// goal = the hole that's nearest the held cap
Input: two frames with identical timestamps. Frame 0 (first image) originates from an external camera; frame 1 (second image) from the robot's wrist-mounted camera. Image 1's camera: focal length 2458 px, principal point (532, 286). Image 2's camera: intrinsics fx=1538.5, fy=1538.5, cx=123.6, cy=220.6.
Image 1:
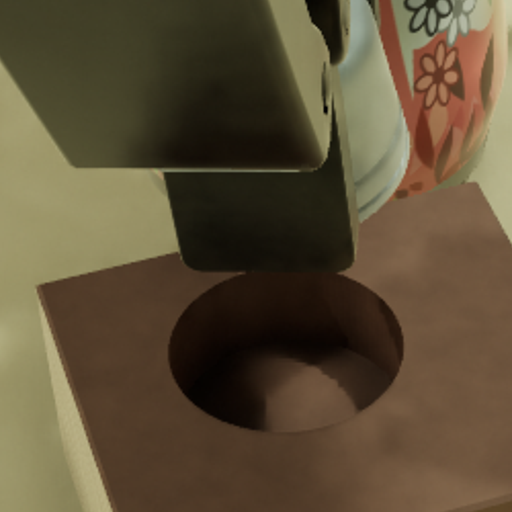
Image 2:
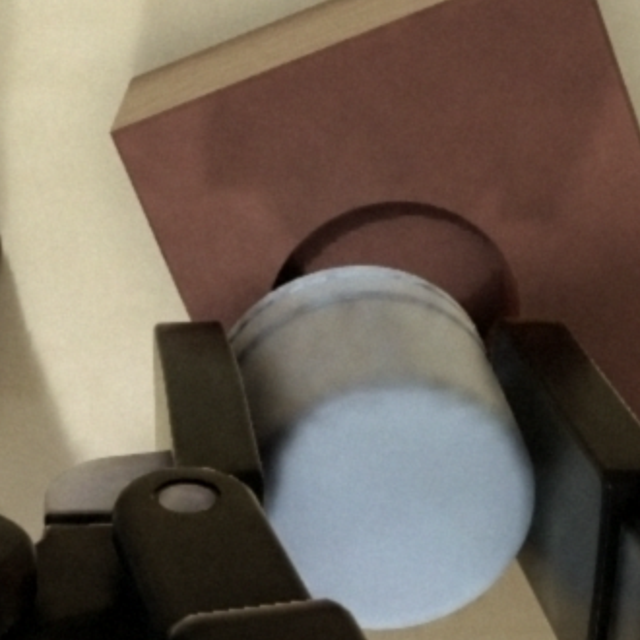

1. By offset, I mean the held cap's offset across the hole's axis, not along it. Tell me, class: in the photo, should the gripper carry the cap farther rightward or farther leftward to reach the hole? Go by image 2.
It should carry it farther rightward.
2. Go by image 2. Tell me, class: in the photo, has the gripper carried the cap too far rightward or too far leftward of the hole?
It has carried it too far leftward.
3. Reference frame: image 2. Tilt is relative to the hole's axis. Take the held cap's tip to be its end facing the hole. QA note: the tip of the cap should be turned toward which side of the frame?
Right
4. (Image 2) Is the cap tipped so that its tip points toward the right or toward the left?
Its tip points toward the left.
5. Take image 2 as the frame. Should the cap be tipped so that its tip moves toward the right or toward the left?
Its tip should move toward the right.
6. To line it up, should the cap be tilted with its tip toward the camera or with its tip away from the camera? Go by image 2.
Tilt it 7° with its tip away from the camera.
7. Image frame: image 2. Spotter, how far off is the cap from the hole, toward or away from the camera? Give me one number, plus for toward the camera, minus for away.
+3.1 mm
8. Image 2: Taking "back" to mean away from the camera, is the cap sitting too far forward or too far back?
too far forward
